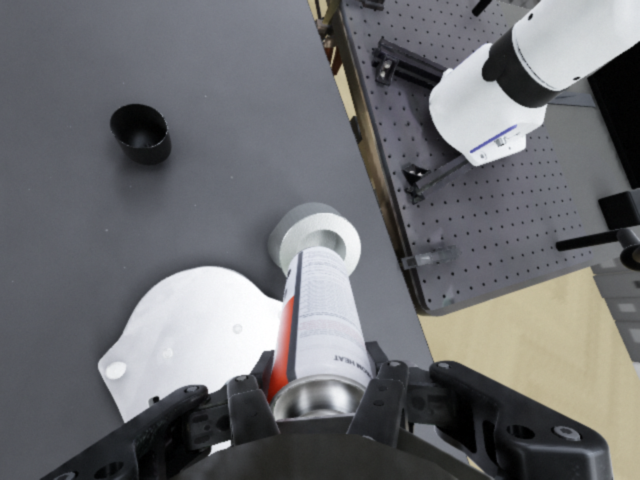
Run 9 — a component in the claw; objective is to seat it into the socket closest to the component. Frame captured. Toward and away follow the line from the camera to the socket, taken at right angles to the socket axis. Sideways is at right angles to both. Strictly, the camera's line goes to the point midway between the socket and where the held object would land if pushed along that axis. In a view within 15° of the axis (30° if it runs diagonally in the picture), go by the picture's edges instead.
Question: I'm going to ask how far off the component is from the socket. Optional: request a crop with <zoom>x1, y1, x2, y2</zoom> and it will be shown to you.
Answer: <zoom>220, 200, 500, 480</zoom>
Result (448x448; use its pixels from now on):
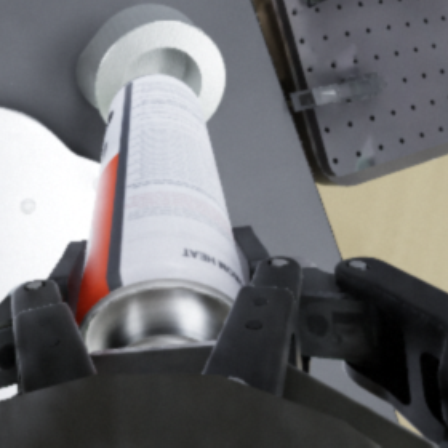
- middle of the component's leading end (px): (155, 115)
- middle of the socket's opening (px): (162, 86)
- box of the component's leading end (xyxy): [109, 73, 200, 154]
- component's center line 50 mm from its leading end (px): (157, 165)
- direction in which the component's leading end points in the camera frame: [-0.03, -0.37, 0.93]
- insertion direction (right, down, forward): [-0.24, -0.35, 0.91]
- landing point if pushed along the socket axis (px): (142, 88)

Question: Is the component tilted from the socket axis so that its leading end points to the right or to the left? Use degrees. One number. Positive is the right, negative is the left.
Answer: 11

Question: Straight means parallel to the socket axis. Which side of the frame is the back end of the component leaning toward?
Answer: Left
